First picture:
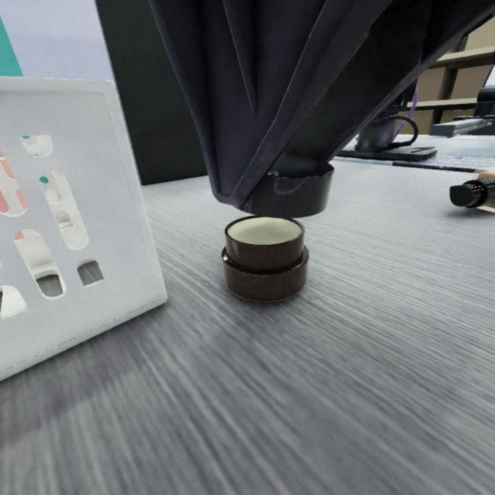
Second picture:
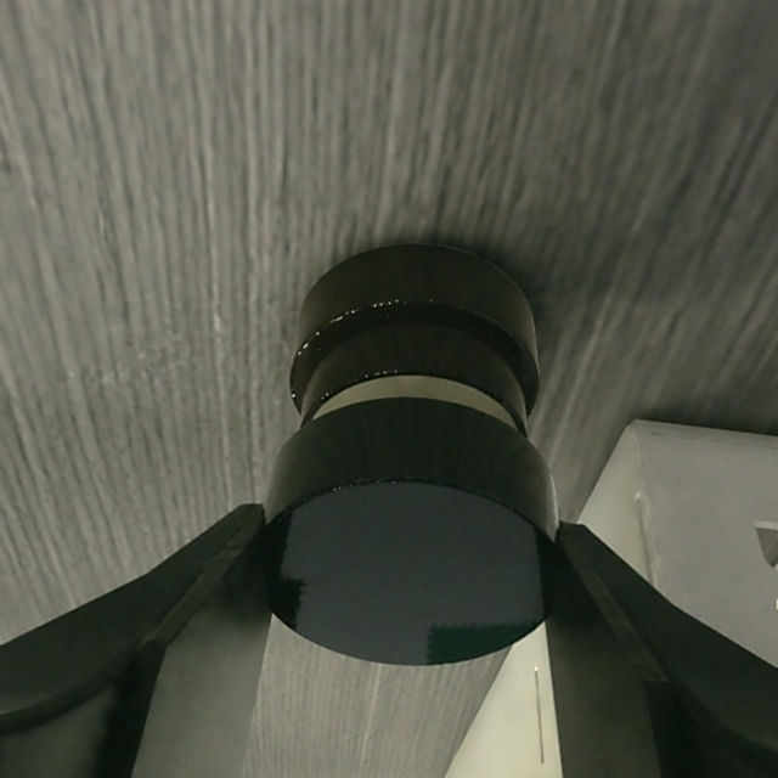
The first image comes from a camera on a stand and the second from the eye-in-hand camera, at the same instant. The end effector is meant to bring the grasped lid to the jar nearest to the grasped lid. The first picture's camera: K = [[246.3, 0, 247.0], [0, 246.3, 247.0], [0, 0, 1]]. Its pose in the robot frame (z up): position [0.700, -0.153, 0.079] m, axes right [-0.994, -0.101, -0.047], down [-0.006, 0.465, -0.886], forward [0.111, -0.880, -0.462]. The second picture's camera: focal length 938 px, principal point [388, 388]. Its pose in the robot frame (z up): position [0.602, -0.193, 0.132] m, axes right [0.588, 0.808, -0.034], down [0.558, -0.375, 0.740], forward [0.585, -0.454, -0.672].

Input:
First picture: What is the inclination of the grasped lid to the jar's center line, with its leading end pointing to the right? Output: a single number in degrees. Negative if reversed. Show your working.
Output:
Leading end at [276, 198]
10 mm back along its center line: [278, 176]
If it were straight, that would be at [276, 176]
The difference has a component of 2.0 px to the right
At about 2.31 px/mm, that's 2.0 / 2.31 = 0.9 mm
Its tail end leans asin(0.9 / 10) = 5° that way, so its leading end points to the left
Answer: -5
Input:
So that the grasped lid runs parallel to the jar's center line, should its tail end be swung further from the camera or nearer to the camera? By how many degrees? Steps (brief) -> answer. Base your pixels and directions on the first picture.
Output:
If it were straight, the grasped lid would be seen about 73° from end-on
It's seen about 71° from end-on
Its tail end leans 73 - 71 = 2° nearer to the camera, so its leading end points further from the camera
Answer: Further, 2°
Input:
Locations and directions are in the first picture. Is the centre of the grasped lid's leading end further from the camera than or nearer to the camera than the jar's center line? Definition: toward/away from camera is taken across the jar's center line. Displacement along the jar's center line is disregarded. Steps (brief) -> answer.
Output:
The first picture: leading end at [276, 198], jar at [264, 227]
The second picture: leading end at [410, 501], jar at [412, 448]
Let g be the gap along the axis, d the offset away from the first picture's camera, and s the offset to the right in the first picture
s ≈ 5.7 mm
In the first picture it looks 13.1 mm out along the axis: 0.92 g + 0.39 d - 0.01 s = 13.1
In the second picture it looks -0.2 mm across the axis (right is positive): -0.8 d - 0.6 s = -0.2
Solving: g = 16.0 mm, d = -4.0 mm
Answer: Nearer
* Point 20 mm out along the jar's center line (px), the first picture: [263, 188]
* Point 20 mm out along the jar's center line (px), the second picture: [410, 546]
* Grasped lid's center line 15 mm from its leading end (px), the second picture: [406, 579]
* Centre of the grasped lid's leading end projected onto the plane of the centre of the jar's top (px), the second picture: [412, 422]
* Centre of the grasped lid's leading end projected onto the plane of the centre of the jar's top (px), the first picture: [275, 231]
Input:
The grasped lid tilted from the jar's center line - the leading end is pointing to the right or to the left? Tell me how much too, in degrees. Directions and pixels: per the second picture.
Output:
Right, 1°
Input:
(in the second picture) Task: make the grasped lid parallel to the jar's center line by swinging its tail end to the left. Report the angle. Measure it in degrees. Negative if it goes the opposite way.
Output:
-1
